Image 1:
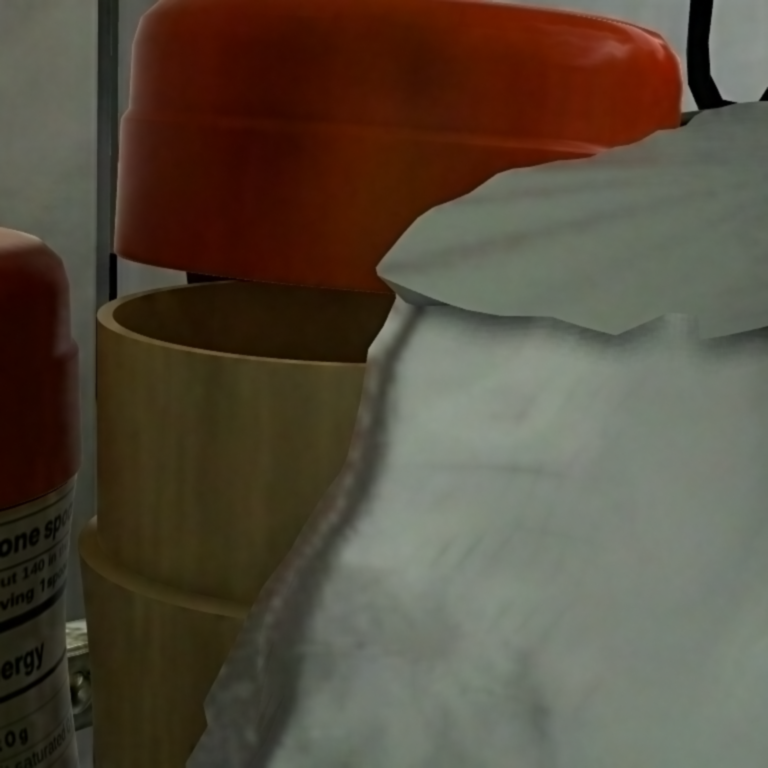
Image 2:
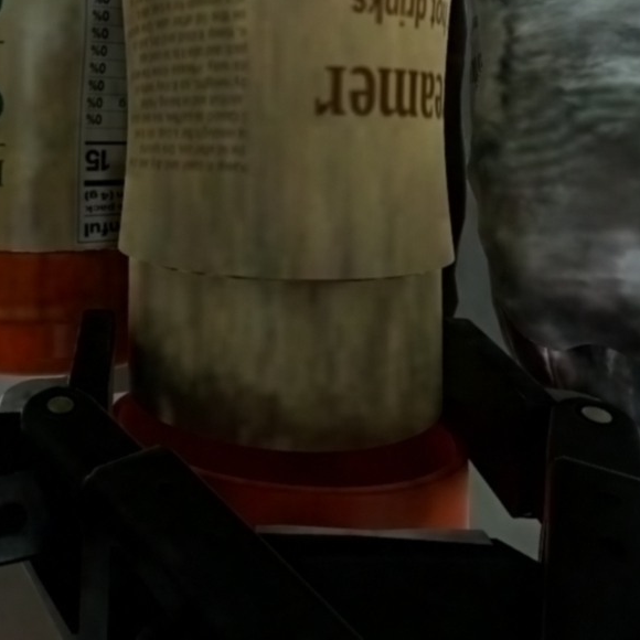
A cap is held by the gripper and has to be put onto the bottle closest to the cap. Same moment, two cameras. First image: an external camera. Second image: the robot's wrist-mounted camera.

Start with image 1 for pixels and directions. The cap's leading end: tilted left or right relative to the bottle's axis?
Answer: Left
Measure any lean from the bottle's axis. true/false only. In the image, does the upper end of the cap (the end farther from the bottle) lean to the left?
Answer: false
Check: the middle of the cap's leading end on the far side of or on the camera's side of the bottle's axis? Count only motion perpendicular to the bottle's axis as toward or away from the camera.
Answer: Far side
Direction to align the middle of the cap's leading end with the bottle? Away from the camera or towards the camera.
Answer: Towards
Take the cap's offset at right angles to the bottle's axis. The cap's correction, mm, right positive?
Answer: -4.2 mm
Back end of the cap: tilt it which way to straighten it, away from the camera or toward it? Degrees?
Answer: Toward the camera, 4°
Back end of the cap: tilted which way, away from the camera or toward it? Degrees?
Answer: Away from the camera, 4°
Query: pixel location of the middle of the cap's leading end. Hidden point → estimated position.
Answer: (393, 273)
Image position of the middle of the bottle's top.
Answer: (360, 316)
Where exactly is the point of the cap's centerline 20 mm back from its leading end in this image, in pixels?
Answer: (404, 123)
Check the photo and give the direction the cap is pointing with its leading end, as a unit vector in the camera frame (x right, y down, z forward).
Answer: [-0.07, 0.99, 0.13]
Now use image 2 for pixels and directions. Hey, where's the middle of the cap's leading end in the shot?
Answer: (280, 417)
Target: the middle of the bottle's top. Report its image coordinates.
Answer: (280, 383)
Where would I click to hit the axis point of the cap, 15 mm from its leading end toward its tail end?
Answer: (278, 491)
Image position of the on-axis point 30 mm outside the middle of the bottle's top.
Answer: (280, 519)
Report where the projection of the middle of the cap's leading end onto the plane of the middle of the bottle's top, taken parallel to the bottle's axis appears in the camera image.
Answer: (280, 393)
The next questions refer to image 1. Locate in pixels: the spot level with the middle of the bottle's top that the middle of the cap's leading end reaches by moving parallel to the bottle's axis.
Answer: (392, 311)
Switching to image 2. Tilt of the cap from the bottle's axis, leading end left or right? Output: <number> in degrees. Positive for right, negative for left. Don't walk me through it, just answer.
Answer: 1
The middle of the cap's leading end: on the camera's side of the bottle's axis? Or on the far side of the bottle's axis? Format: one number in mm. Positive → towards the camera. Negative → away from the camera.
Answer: 6.4
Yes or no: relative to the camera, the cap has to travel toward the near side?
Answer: No
